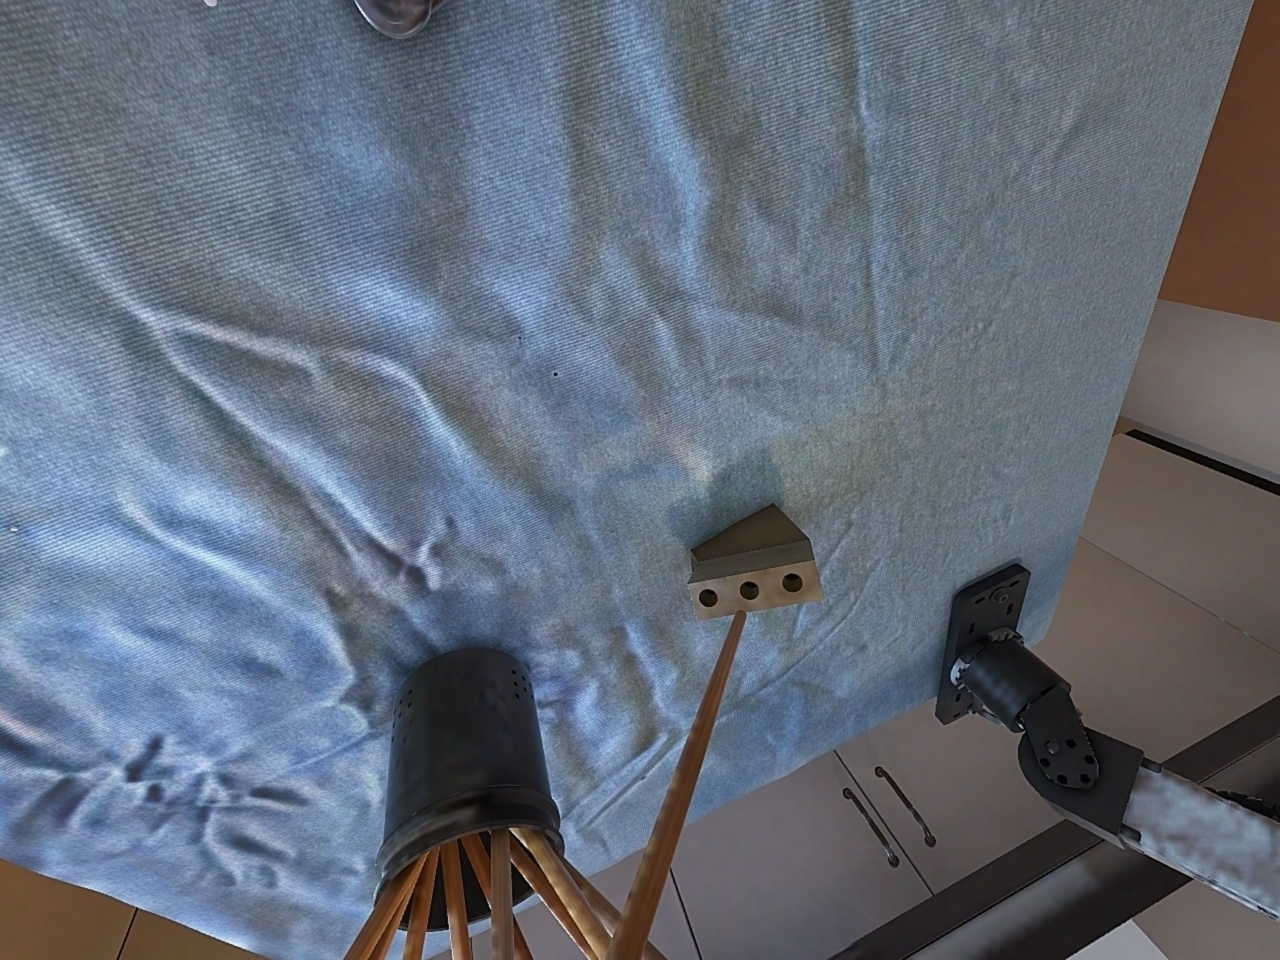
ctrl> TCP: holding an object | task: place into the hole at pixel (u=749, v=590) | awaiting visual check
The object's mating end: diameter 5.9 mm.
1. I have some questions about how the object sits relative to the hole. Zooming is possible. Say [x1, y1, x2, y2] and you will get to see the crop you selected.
[690, 550, 790, 650]
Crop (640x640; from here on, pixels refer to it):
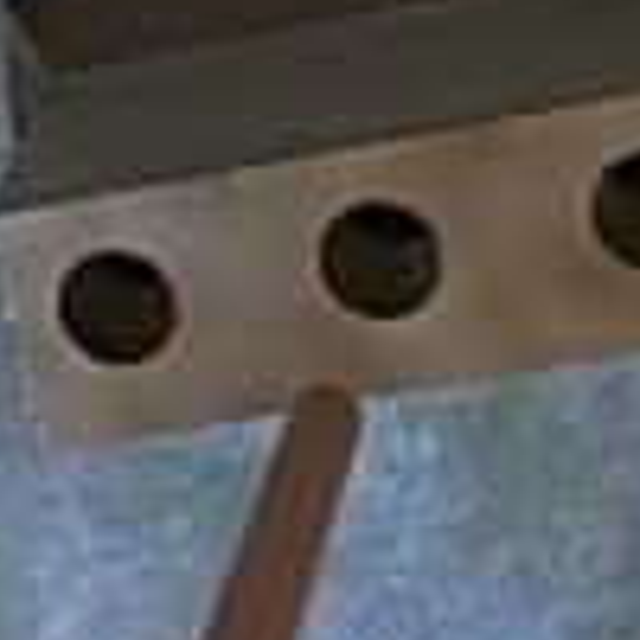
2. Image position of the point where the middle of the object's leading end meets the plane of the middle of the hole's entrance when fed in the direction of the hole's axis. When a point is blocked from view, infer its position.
(338, 353)
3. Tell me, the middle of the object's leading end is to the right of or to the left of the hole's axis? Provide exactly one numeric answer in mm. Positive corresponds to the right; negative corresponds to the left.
-2.0
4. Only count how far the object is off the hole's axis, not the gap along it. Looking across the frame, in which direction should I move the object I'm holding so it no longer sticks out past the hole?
To the right.
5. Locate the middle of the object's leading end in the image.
(329, 410)
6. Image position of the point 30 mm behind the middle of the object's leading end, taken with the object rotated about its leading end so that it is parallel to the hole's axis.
(300, 581)
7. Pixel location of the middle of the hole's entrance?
(380, 260)
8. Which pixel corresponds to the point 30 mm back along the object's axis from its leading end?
(256, 623)
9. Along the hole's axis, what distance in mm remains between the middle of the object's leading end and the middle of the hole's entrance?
11.8 mm
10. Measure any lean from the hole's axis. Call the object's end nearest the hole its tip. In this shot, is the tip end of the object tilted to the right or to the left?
It's tilted to the right.
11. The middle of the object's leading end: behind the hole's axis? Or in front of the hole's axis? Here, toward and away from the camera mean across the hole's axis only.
Behind
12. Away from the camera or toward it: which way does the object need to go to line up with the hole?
toward
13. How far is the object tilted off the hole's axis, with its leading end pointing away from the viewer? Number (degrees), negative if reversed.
-7.3
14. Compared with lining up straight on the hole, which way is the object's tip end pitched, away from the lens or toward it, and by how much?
Toward the lens, 7.3°
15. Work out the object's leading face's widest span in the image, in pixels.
79 px
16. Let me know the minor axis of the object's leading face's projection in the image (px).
66 px
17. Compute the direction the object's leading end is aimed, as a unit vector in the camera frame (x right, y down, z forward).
[0.34, -0.25, 0.91]
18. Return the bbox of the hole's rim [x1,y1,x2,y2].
[317, 200, 443, 320]
